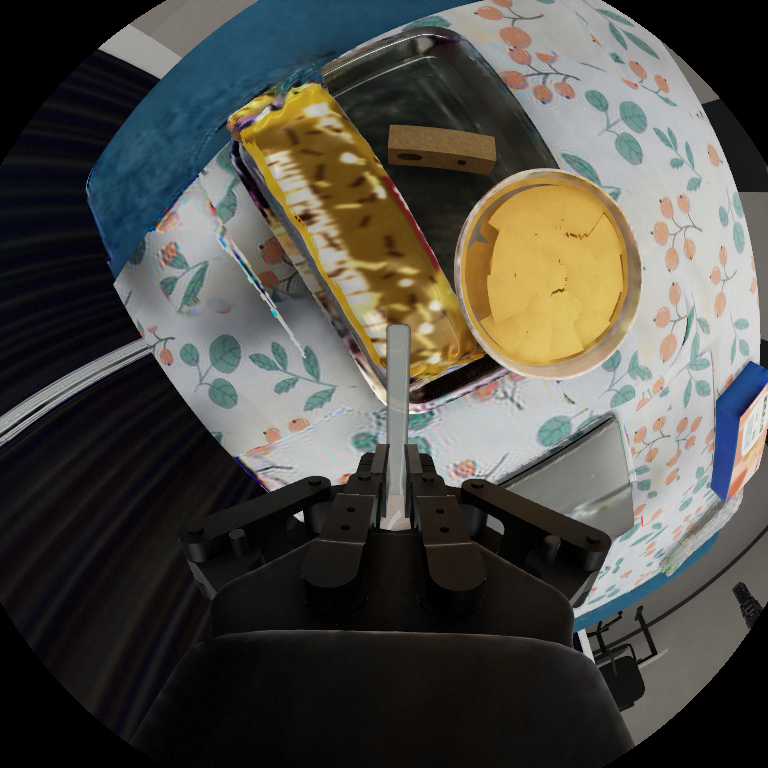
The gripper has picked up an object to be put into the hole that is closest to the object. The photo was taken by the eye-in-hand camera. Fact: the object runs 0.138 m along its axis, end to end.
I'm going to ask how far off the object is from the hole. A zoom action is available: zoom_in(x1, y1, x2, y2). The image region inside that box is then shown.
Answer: zoom_in(270, 90, 620, 440)
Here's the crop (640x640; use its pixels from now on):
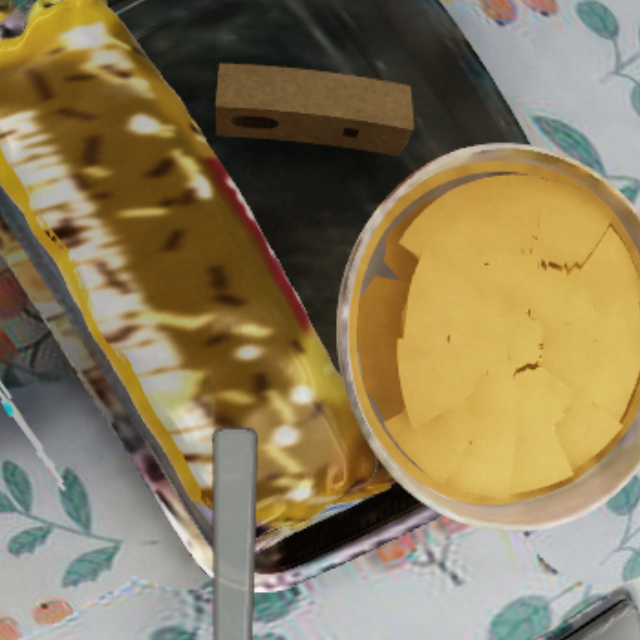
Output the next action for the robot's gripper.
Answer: Swing the object's back end 4 deg left, pivoting on its leading end. Move the object 5.5 mm to the far side. Then slide it straight in.
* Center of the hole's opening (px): (254, 122)
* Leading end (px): (235, 427)
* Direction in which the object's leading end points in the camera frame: [0.01, -1.00, -0.10]
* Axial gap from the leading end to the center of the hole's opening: 100.6 mm
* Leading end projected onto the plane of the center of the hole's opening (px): (255, 112)
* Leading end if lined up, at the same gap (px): (234, 429)
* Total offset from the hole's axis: 5.5 mm
